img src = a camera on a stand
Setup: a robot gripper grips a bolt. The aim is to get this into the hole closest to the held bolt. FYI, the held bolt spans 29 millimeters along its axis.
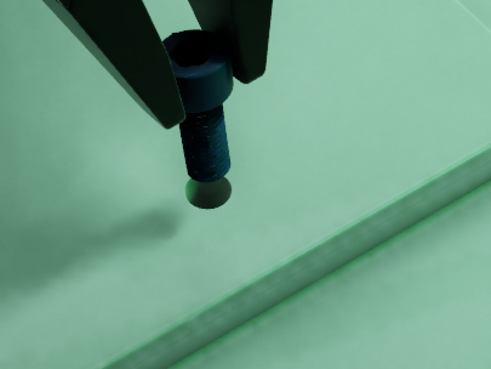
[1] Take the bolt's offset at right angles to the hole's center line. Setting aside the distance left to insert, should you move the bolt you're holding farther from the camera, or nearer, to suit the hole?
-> Farther
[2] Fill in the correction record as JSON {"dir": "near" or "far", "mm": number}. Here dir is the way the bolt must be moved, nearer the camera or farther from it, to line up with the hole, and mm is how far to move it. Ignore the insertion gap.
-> {"dir": "far", "mm": 4.2}
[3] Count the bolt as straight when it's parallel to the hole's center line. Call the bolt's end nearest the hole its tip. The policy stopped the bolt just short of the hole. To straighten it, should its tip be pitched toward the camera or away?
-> Its tip should be pitched away from the camera.
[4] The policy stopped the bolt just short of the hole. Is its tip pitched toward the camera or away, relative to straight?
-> Its tip is pitched toward the camera.
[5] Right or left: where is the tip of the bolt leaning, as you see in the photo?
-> right
